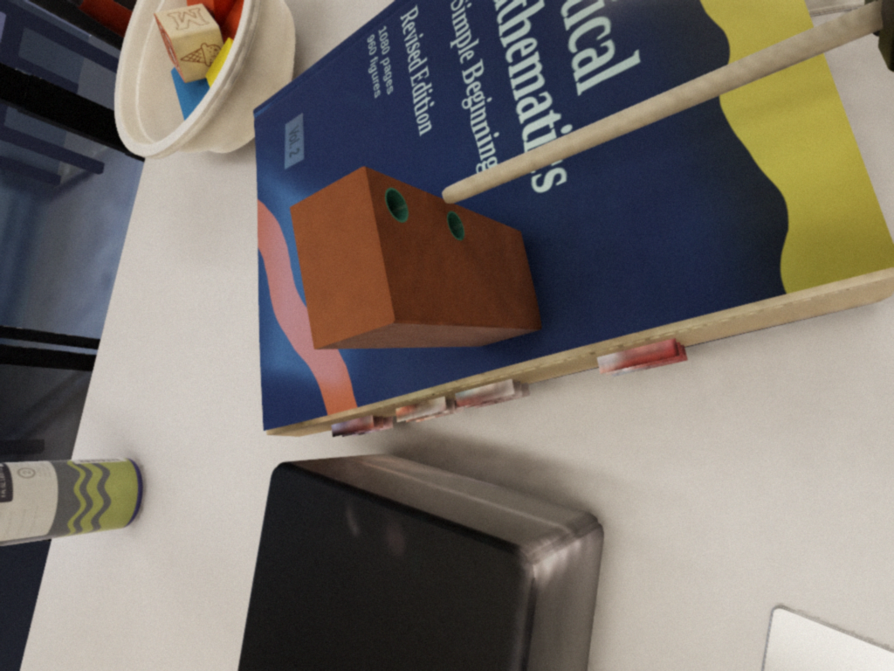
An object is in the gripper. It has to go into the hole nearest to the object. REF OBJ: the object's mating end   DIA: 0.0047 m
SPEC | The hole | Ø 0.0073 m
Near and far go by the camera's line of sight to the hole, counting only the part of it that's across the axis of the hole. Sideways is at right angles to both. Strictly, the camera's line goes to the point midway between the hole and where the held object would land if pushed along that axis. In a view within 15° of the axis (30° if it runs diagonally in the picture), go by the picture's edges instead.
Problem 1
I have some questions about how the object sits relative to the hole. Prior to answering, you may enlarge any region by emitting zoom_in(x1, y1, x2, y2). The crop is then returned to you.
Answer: zoom_in(390, 120, 530, 260)
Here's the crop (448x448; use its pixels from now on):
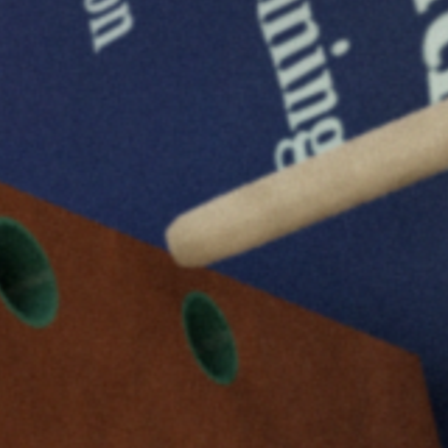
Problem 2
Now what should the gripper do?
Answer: Swing the object's rear end 4° toward the camera, pivoting on its leading end. Move the object 7.9 mm down in the image and 3.8 mm away from the camera. Then slide it straight in.
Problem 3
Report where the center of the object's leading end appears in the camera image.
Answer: (176, 247)
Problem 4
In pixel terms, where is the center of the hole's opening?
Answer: (210, 338)
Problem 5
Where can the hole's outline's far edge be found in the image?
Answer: (227, 329)
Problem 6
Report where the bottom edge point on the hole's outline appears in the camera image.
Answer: (227, 378)
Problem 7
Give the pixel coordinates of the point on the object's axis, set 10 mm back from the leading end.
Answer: (286, 201)
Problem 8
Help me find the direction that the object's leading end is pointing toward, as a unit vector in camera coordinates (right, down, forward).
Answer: [-0.86, 0.24, 0.45]
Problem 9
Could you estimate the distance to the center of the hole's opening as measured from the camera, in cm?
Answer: 14.6 cm
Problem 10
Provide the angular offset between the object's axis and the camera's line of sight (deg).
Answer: 68°
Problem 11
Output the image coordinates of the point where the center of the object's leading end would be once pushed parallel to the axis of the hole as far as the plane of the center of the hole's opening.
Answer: (154, 257)
